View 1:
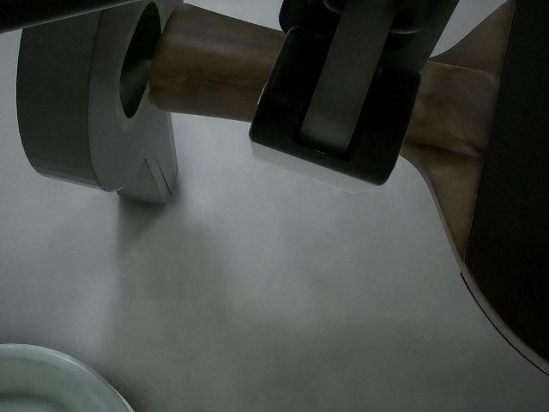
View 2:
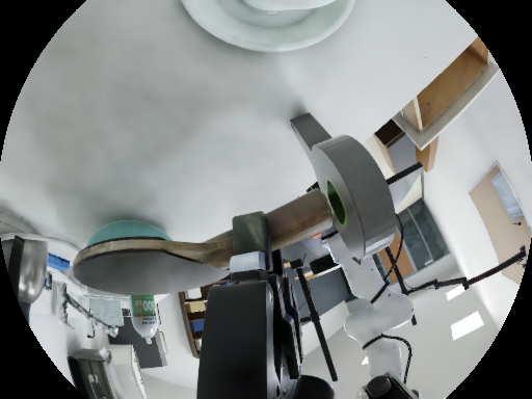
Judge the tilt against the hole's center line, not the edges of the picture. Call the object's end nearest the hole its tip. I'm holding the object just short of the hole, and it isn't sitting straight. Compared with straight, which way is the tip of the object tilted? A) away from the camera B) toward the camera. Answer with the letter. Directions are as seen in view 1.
A

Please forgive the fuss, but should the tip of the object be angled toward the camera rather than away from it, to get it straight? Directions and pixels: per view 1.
Yes

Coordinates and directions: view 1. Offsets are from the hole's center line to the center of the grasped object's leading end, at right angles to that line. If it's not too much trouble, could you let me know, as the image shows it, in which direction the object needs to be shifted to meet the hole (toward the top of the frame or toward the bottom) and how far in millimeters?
Toward the bottom of the frame, 3 mm

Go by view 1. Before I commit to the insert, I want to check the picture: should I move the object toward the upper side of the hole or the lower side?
Move it toward the lower side in the picture.

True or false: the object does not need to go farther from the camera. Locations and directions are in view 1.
True

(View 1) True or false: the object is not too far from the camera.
False
